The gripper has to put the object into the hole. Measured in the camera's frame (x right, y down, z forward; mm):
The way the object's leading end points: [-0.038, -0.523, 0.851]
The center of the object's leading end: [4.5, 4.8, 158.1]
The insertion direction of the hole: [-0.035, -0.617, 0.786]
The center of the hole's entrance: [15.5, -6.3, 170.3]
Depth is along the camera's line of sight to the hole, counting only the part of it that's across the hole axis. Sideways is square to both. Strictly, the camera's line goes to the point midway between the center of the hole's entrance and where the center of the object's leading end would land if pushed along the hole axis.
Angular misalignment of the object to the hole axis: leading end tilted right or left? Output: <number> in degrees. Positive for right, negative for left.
-1

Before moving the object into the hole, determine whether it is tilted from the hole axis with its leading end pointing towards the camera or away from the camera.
away

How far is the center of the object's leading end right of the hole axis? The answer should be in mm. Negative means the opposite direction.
-11.7
